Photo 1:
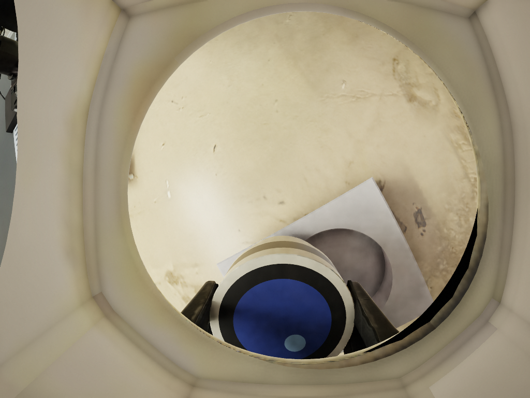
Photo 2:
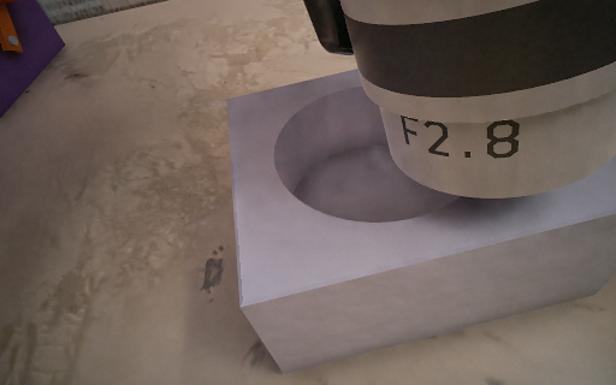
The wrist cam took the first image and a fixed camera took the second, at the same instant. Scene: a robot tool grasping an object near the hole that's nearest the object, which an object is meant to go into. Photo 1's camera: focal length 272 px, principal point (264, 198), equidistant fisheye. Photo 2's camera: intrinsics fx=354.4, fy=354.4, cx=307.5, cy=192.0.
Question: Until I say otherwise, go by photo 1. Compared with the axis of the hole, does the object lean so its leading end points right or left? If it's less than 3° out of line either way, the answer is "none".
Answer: Left
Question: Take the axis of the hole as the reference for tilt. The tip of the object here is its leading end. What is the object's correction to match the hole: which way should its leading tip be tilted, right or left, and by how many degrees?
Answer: Right, 13 degrees
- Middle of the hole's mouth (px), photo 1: (338, 282)
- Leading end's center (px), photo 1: (282, 281)
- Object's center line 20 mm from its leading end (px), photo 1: (282, 296)
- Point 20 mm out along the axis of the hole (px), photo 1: (337, 295)
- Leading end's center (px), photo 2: (491, 127)
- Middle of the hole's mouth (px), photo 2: (373, 140)
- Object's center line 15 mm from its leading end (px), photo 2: (491, 69)
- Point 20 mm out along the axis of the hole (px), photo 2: (373, 79)
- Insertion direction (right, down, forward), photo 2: [0.14, 0.66, 0.73]
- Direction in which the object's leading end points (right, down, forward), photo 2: [0.33, 0.71, 0.62]
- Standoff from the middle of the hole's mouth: 0.010 m
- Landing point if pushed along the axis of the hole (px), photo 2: (482, 158)
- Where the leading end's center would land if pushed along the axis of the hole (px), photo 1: (286, 275)
